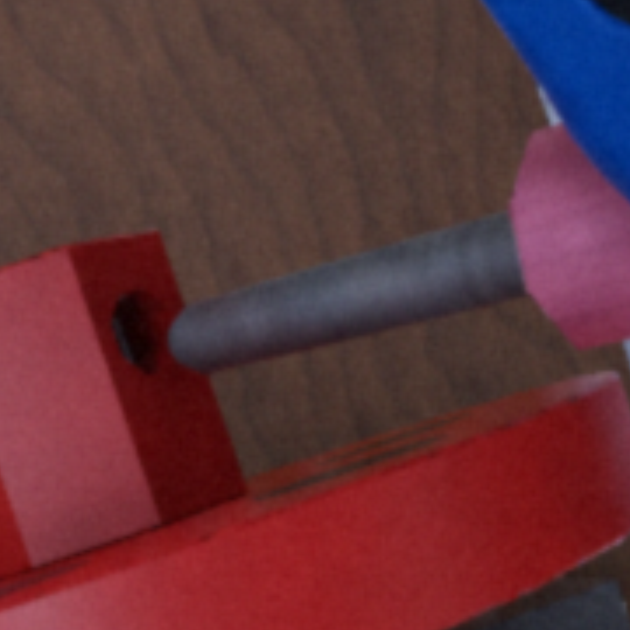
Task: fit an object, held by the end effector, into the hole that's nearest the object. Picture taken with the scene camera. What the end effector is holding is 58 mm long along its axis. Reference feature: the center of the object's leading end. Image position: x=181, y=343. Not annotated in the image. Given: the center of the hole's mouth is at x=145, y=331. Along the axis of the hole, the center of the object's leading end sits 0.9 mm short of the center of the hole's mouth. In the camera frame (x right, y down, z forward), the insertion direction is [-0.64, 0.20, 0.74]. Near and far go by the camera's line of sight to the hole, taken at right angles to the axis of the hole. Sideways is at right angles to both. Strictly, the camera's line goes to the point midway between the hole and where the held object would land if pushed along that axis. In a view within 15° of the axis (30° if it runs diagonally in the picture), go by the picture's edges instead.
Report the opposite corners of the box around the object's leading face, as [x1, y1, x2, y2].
[158, 311, 204, 375]
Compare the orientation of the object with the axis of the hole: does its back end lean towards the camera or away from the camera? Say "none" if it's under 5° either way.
none
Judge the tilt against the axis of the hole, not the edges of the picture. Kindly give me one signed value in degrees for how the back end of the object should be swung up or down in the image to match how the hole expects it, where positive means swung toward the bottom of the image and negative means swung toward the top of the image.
-6°
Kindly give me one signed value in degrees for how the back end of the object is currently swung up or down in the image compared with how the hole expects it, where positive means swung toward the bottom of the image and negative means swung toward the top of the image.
+6°
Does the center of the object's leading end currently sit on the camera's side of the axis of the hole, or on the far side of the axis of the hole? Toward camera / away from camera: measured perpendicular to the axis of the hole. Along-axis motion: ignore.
far side
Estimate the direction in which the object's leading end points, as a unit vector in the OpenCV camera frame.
[-0.69, 0.11, 0.72]
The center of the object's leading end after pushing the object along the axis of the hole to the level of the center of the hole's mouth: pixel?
x=173, y=346
